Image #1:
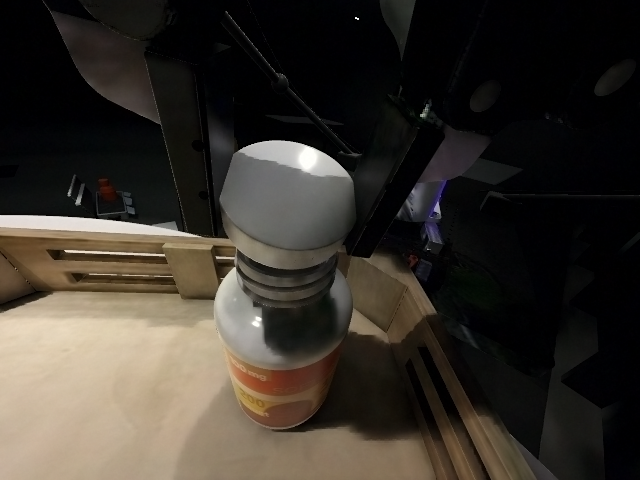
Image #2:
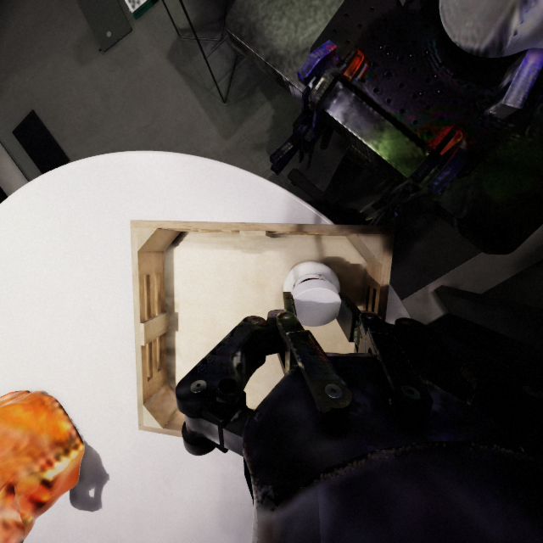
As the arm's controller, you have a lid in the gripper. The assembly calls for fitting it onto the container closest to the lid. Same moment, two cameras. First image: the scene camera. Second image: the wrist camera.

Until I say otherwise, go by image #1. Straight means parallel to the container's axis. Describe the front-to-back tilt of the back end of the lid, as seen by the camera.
Leaning toward the camera
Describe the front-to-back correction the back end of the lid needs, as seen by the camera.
Leaning away from the camera
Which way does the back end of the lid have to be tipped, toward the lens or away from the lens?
Away from the lens
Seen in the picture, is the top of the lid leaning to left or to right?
right
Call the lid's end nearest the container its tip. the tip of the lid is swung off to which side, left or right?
left
